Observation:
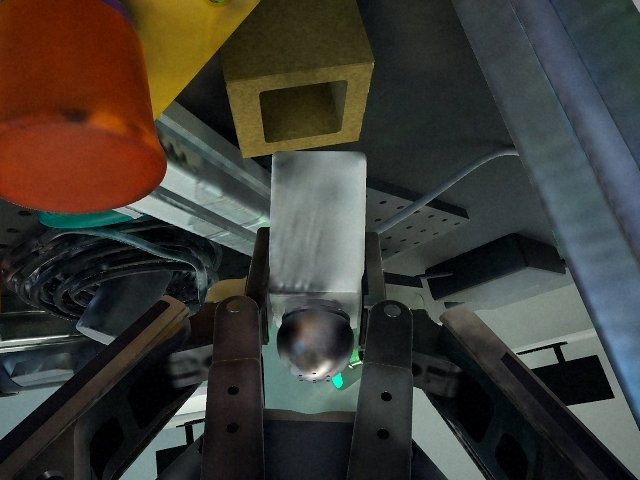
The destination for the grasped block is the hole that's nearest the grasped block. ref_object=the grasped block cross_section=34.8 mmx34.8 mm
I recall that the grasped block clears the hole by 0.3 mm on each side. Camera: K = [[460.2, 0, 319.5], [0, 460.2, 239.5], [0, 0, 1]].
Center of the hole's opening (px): (303, 113)
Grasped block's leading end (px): (319, 180)
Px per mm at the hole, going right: 2.4
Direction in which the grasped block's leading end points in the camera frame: [0.02, -0.83, 0.55]
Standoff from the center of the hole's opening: 3.25 cm
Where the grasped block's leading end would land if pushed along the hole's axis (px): (304, 113)
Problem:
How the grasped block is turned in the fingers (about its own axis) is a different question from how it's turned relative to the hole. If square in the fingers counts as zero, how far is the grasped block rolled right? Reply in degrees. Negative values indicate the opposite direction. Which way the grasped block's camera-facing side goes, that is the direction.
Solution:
-1
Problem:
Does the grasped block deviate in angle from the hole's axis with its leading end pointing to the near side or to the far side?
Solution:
Far side
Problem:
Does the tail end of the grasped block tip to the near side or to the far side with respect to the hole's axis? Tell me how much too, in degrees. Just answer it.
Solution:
Near side, 14°
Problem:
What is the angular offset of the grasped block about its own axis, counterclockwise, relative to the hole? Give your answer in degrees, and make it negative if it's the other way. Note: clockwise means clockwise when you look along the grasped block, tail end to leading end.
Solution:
2
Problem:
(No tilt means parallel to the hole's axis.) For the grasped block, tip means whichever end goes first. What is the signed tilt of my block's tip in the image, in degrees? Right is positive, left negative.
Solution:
11°
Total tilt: 18°
